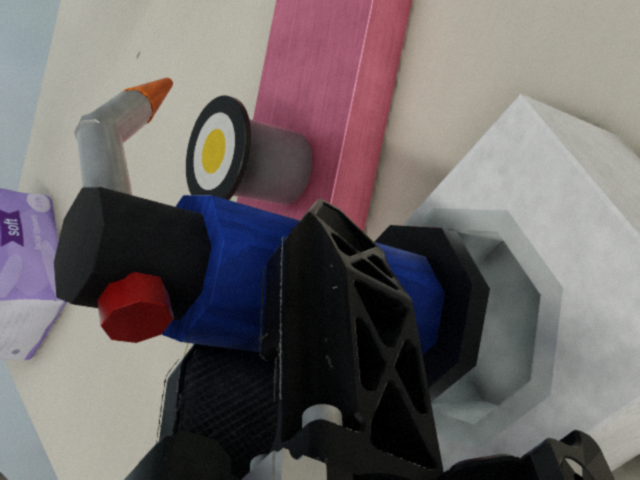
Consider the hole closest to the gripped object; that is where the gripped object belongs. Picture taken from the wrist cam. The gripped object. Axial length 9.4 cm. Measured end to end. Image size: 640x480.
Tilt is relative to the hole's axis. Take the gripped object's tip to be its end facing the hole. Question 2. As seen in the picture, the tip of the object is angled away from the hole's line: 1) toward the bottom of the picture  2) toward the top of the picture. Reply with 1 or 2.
1
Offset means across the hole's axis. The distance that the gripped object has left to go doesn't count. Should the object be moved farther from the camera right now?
No
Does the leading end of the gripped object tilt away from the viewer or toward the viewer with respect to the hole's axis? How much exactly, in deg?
Toward, 1°
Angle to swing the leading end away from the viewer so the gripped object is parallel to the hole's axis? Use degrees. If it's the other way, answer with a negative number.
1
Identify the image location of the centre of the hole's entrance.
[454, 321]
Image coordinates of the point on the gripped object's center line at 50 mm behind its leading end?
[266, 282]
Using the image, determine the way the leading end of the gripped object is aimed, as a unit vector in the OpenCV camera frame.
[0.76, 0.21, 0.61]
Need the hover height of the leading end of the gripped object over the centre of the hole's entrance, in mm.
3 mm
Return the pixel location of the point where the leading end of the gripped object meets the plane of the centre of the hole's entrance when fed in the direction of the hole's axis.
[424, 314]
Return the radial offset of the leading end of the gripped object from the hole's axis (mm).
11 mm
